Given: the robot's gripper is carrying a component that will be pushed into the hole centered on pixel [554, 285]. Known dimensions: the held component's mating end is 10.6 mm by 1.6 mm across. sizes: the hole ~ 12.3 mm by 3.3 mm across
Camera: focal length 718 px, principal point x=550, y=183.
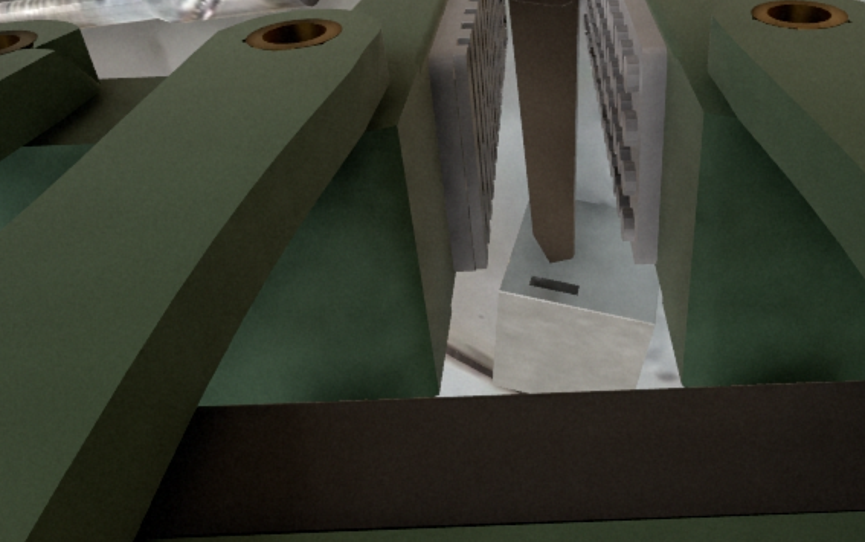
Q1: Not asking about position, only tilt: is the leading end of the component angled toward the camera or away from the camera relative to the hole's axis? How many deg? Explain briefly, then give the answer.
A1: Leading end at x=554, y=261
50 mm back along its center line: x=547, y=109
If it were straight, that would be at x=576, y=98
The difference has a component of 13.2 px toward the camera
At about 2.84 px/mm, that's 13.2 / 2.84 = 4.6 mm
Its back end leans asin(4.6 / 50) = 5° that way, so its leading end points away from the camera
=> Away, 5 deg
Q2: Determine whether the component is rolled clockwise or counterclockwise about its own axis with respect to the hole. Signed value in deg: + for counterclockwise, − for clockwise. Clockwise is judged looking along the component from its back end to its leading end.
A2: -6
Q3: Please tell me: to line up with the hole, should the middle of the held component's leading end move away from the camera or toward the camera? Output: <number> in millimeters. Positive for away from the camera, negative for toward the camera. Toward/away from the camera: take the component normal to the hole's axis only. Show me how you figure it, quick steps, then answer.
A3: Leading end at x=554, y=261, hole at x=554, y=285
Gap along the axis ≈ 2.7 mm
Pushed straight in, it lands at x=553, y=268
Its miss has a component of 16.3 px away from the camera
Scale that way ≈ 3.02 px/mm
Offset = 16.3 / 3.02 = 5.4 mm
=> -5.4
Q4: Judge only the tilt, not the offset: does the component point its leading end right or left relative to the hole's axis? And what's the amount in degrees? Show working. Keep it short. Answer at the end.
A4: Leading end at x=554, y=261
50 mm back along its center line: x=547, y=109
If it were straight, that would be at x=576, y=98
The difference has a component of 27.1 px left
At about 4.9 px/mm, that's 27.1 / 4.9 = 5.5 mm
Its back end leans asin(5.5 / 50) = 6° that way, so its leading end points right
=> Right, 6 deg
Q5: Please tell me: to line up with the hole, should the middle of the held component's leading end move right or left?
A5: Right
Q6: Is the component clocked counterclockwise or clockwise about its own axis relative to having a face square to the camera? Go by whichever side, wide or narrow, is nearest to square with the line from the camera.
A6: Clockwise
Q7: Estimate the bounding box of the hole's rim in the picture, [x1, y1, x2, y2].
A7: [528, 275, 579, 295]
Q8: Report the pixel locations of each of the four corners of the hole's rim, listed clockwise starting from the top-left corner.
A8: x=531, y=275, x=579, y=285, x=577, y=295, x=528, y=285
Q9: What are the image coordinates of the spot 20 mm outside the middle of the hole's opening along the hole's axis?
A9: x=562, y=228
